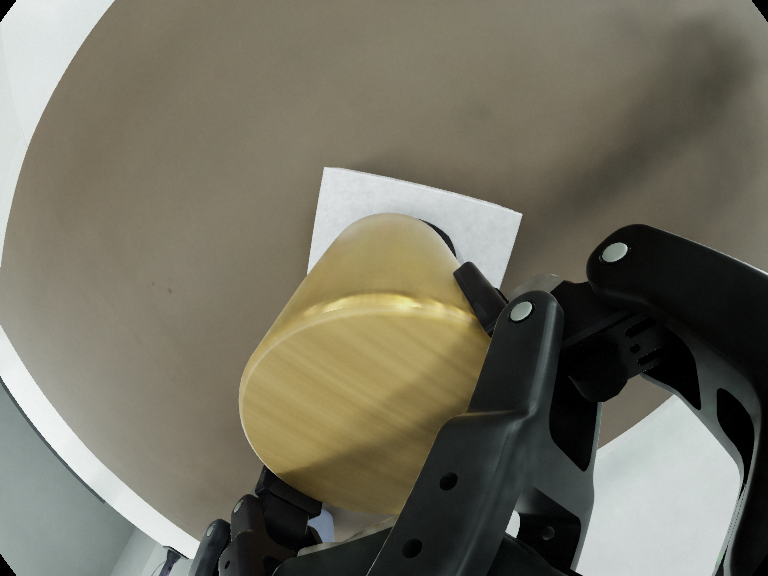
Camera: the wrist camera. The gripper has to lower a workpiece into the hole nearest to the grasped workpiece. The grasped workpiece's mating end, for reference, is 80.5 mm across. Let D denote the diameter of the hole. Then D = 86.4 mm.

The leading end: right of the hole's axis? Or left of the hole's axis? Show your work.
Leading end at [389, 276], hole at [399, 283]
Gap along the axis ≈ 1.5 mm
Pushed straight in, it lands at [389, 275]
Its miss has a component of 10.0 px left
Scale that way ≈ 1.6 px/mm
Offset = 10.0 / 1.6 = 6.2 mm
Answer: Left

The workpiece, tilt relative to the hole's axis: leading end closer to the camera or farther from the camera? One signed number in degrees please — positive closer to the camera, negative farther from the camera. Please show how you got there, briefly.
If it were straight, the workpiece would be seen about 19° from end-on
It's seen about 19° from end-on
Its rear end leans 19 - 19 = 0°
Answer: 0

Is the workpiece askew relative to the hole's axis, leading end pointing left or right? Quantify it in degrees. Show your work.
Leading end at [389, 276]
50 mm back along its center line: [388, 310]
If it were straight, that would be at [387, 310]
The difference has a component of 1.4 px right
At about 2.11 px/mm, that's 1.4 / 2.11 = 0.7 mm
Its rear end leans asin(0.7 / 50) = 1° that way, so its leading end points left
Answer: Left, 1°

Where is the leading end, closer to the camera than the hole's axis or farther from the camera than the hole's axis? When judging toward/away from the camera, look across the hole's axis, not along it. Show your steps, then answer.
Leading end at [389, 276], hole at [399, 283]
Gap along the axis ≈ 1.5 mm
Pushed straight in, it lands at [389, 275]
Its miss has a component of 8.0 px closer to the camera
Scale that way ≈ 1.51 px/mm
Offset = 8.0 / 1.51 = 5.3 mm
Answer: Closer
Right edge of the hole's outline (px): [467, 284]
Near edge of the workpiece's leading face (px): [389, 211]
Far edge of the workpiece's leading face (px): [388, 333]
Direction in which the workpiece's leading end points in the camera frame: [0.02, -0.36, 0.93]
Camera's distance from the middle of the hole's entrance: 20.2 cm
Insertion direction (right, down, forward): [0.04, -0.35, 0.94]
